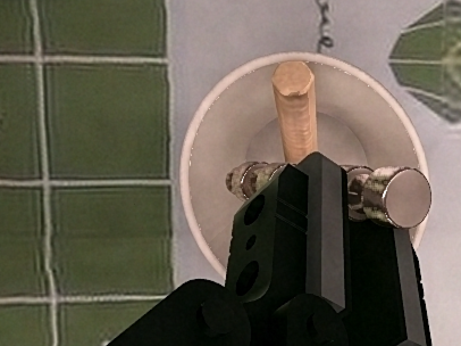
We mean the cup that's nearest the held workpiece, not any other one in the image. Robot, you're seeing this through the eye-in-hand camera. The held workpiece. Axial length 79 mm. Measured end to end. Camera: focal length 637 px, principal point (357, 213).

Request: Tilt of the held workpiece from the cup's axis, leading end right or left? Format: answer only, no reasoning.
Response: left

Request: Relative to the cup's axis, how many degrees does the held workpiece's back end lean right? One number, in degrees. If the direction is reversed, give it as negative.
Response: 28

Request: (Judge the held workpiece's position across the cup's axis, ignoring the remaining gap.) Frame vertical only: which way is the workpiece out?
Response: Toward the top

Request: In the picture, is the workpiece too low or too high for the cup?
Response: It's too high in the picture.

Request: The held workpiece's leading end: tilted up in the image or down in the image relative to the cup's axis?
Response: down

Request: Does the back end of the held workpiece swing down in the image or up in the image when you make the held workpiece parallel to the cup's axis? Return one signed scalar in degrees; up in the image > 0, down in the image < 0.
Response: -2

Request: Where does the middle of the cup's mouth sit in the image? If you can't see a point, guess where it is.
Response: (305, 189)

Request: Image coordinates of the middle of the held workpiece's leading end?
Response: (238, 181)

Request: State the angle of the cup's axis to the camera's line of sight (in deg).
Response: 6

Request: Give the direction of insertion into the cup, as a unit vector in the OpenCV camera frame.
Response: [-0.10, -0.13, 0.99]

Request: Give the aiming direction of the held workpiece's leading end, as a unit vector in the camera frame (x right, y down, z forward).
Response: [-0.55, -0.08, 0.83]

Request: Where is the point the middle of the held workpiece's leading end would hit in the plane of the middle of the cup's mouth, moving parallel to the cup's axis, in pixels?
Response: (238, 180)

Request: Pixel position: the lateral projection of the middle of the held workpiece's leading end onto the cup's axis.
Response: (305, 189)
